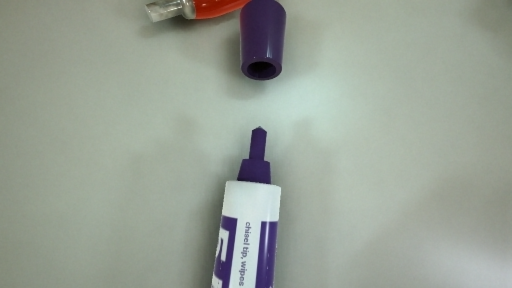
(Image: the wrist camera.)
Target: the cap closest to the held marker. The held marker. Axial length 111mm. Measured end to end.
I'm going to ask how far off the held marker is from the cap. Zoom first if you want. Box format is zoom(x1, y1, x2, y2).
zoom(120, 0, 400, 280)
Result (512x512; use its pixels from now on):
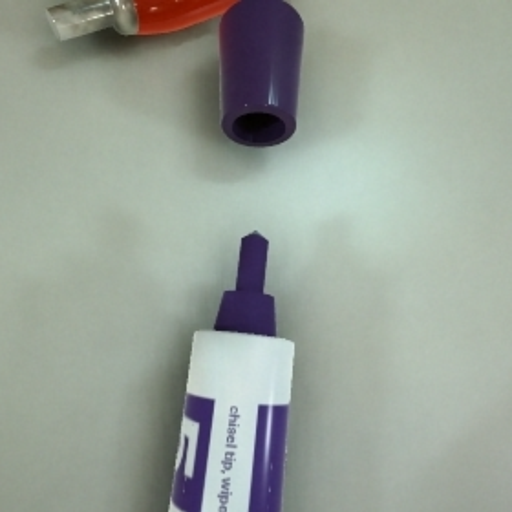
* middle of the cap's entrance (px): (258, 128)
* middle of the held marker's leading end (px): (256, 230)
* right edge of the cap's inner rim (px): (285, 129)
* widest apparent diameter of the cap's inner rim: 54 px
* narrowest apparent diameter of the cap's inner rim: 31 px
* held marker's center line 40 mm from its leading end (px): (229, 471)
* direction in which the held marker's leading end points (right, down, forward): [0.11, -0.97, 0.24]
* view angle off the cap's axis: 58 degrees
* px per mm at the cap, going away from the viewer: 2.7
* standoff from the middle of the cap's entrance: 23.6 mm
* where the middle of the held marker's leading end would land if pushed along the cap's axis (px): (259, 114)
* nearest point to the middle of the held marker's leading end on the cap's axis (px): (255, 237)
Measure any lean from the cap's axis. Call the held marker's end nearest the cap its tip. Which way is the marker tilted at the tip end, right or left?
Right
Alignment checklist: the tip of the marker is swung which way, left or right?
right
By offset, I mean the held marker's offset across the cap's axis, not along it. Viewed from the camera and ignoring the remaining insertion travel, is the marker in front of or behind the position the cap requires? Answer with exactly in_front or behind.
in_front
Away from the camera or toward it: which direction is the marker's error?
Toward the camera.
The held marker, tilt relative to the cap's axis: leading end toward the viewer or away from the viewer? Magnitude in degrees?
away, 1 degree
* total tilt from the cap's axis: 4 degrees
